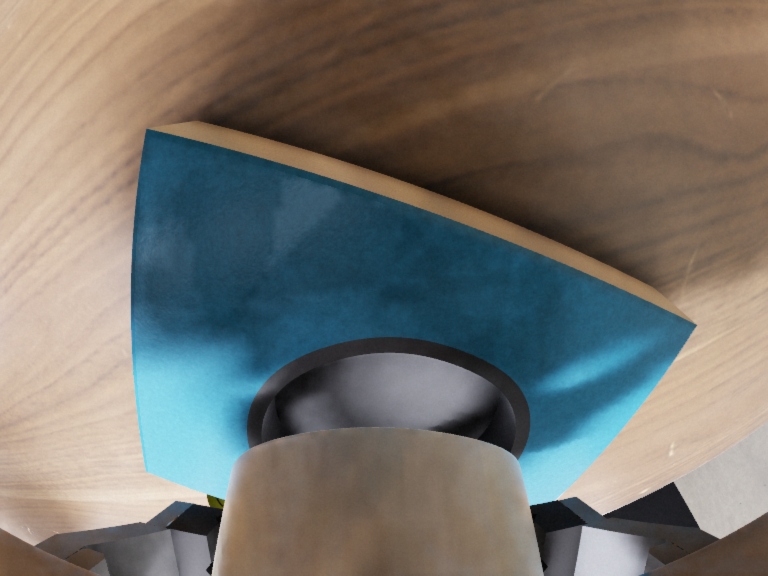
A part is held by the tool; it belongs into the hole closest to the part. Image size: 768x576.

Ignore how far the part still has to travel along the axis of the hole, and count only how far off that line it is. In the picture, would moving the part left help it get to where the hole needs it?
No

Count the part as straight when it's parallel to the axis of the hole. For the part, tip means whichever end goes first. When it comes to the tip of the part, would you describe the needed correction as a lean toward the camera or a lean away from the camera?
Away

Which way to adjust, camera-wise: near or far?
Far.
